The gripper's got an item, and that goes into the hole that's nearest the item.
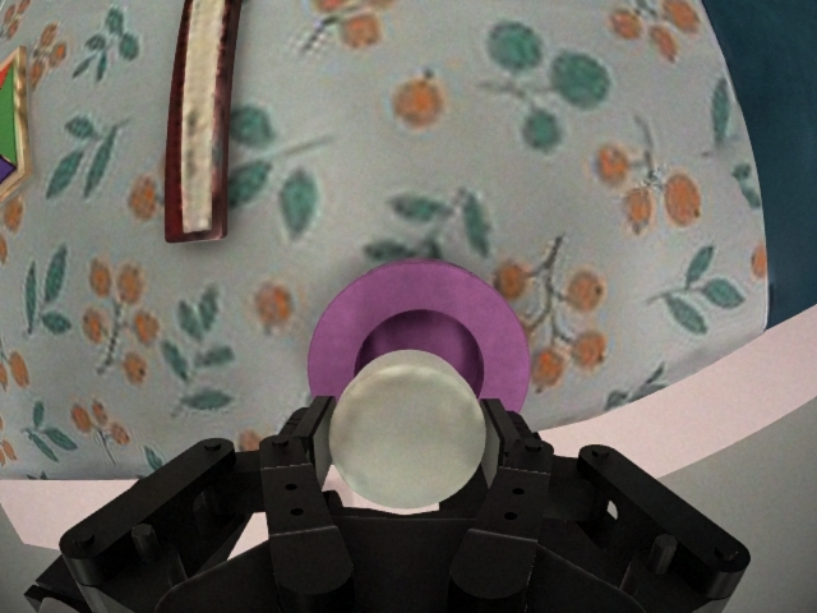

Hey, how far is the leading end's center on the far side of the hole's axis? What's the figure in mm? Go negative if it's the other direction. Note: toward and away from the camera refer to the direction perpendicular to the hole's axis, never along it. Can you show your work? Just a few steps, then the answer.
Leading end at (407, 411), hole at (418, 376)
Gap along the axis ≈ 19.1 mm
Pushed straight in, it lands at (408, 393)
Its miss has a component of 17.6 px further from the camera
Scale that way ≈ 2.1 px/mm
Offset = 17.6 / 2.1 = 8.4 mm
So: 8.4

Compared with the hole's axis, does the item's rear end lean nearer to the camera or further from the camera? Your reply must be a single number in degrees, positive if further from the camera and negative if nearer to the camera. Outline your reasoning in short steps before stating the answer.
Leading end at (407, 411)
30 mm back along its center line: (405, 445)
If it were straight, that would be at (404, 446)
The difference has a component of 1.8 px nearer to the camera
At about 2.56 px/mm, that's 1.8 / 2.56 = 0.7 mm
Its rear end leans asin(0.7 / 30) = 1° that way, so its leading end points further from the camera
So: -1

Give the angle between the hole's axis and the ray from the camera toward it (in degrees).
19°

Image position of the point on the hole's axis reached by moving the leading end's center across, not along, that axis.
(418, 392)
